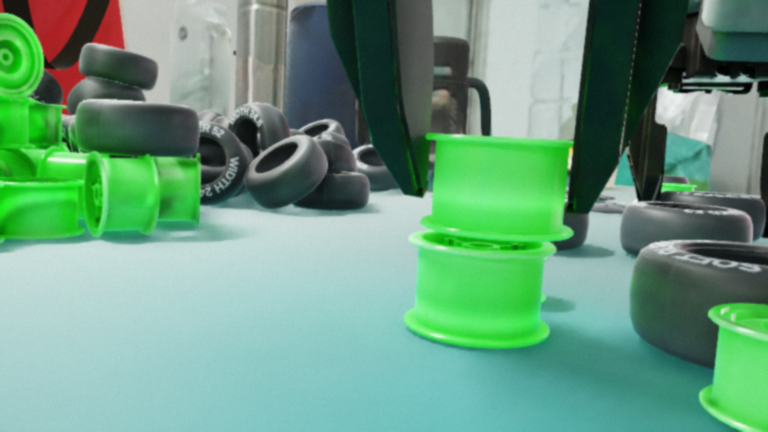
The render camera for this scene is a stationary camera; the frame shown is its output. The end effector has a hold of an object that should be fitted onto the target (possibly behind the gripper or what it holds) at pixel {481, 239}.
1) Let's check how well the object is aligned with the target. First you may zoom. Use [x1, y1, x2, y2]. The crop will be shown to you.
[360, 60, 720, 420]
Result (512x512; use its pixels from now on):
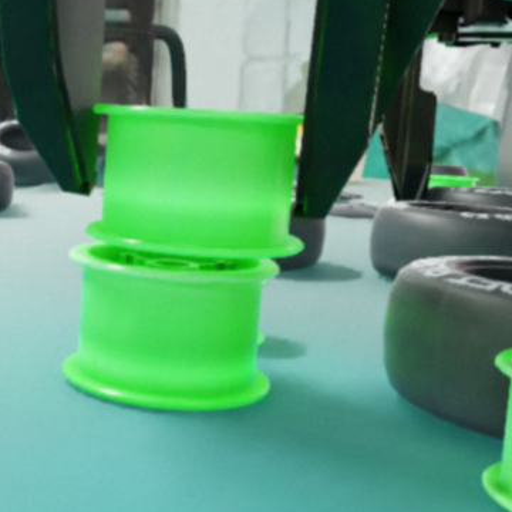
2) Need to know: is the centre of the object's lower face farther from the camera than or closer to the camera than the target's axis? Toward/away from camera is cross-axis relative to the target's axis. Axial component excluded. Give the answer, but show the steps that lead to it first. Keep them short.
Leading end at x=192, y=240, target at x=172, y=255
Gap along the axis ≈ 3.1 mm
Pushed straight on, it lands at x=190, y=260
Its miss has a component of 3.1 px closer to the camera
Scale that way ≈ 0.88 px/mm
Offset = 3.1 / 0.88 = 3.5 mm
Answer: closer
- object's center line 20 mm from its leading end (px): x=201, y=113
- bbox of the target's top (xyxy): [69, 240, 279, 273]
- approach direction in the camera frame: [-0.05, 0.99, 0.11]
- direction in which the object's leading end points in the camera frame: [-0.05, 0.99, 0.13]
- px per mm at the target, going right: 6.2
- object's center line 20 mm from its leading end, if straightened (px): x=201, y=113
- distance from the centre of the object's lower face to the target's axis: 4.6 mm
